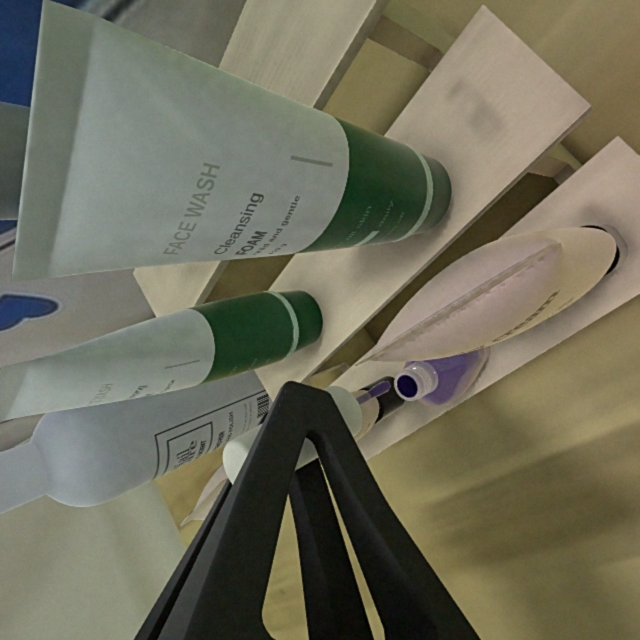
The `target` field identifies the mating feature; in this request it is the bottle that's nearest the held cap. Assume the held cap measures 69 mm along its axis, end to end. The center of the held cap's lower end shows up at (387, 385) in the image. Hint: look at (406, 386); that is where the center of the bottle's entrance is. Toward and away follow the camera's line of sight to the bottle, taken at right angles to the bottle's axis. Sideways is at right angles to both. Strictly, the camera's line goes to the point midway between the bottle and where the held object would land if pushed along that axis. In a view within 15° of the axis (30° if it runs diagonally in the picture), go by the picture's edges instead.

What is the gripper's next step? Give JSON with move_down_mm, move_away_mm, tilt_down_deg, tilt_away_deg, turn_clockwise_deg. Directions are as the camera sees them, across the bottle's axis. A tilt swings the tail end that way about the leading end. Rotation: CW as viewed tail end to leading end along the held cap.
{"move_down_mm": 4.1, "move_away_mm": 2.8, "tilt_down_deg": 0, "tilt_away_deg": 0, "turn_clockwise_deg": 0}
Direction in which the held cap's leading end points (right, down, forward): [0.65, -0.19, 0.73]
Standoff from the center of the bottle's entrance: 13.8 mm
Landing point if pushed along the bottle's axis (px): (406, 374)
